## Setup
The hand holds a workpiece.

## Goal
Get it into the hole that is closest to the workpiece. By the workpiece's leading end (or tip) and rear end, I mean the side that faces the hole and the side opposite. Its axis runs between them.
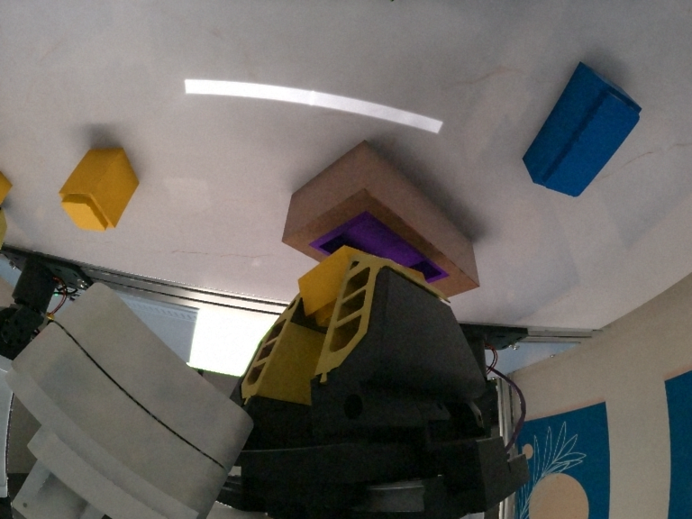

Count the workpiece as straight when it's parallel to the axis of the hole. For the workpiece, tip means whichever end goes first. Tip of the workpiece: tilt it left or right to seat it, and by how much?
Right by 16°
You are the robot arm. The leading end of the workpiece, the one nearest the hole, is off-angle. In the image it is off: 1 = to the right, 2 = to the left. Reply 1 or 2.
2
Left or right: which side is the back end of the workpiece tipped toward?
Right
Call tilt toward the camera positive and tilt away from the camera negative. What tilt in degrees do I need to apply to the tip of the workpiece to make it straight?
-4°
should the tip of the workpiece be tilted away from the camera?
yes
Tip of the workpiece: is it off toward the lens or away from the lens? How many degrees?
Toward the lens, 4°
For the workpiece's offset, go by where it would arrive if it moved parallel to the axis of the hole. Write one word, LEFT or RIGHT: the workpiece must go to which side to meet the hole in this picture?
RIGHT
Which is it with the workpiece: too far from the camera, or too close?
Too close to the camera, 10.5 mm.
